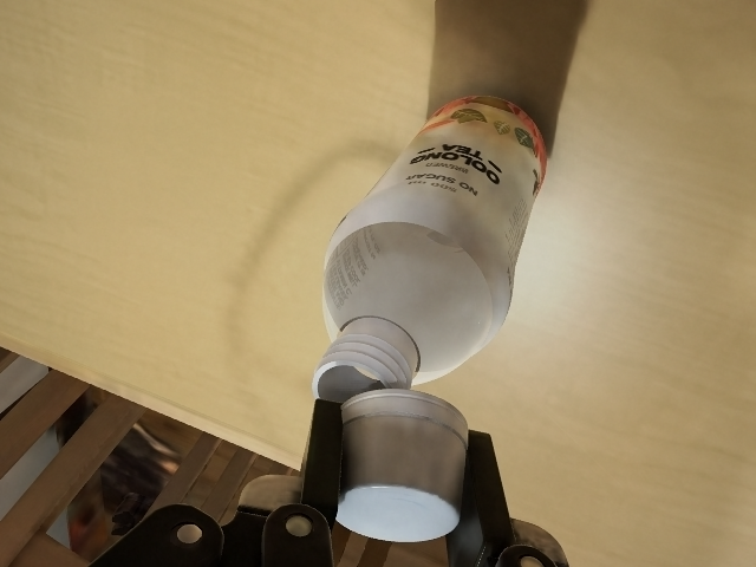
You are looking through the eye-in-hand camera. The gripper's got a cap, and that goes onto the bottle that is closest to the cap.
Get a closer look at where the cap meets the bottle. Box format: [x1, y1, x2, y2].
[220, 227, 560, 567]
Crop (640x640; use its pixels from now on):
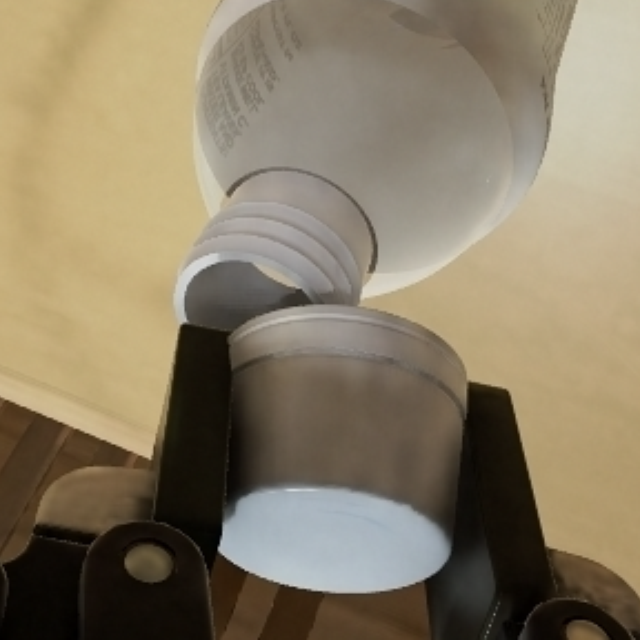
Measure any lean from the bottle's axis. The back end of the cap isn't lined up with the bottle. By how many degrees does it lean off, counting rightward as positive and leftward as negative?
+16°
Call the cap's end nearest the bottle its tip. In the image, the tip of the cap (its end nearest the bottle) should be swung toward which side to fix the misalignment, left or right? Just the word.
right
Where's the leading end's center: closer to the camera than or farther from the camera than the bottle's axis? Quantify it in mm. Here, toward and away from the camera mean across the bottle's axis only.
11.5 mm closer
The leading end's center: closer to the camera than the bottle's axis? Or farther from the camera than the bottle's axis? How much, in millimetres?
11.5 mm closer
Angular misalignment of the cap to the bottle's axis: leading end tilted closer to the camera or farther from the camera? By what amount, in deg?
11° closer
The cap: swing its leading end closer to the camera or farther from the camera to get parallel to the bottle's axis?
Farther
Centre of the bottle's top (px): [252, 320]
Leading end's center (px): [341, 373]
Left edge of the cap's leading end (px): [220, 347]
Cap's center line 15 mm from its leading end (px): [332, 480]
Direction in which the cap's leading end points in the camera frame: [0.10, -0.72, 0.68]
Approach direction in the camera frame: [0.31, -0.49, 0.81]
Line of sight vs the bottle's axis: 45°
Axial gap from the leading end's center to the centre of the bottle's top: 12.8 mm
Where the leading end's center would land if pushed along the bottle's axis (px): [367, 312]
